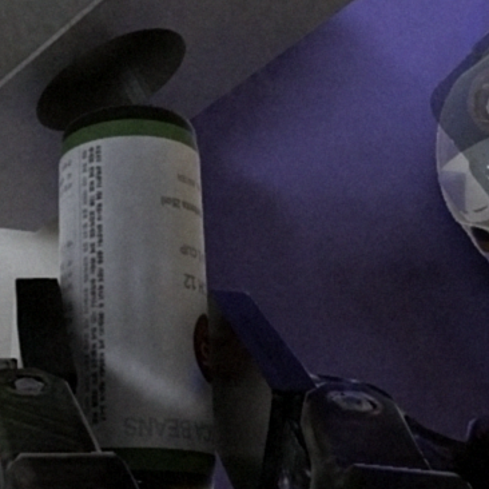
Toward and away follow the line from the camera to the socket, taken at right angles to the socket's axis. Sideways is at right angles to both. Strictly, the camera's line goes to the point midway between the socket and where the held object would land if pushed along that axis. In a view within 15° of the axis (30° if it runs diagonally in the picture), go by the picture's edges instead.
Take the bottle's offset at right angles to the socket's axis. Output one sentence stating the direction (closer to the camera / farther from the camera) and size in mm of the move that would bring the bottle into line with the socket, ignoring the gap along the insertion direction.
Move it 6 mm closer to the camera.

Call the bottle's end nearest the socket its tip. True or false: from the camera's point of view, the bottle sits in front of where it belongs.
False

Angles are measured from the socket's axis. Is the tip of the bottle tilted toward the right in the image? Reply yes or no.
yes

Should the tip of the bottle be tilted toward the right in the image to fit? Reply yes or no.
no

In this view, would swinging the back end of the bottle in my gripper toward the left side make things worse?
Yes
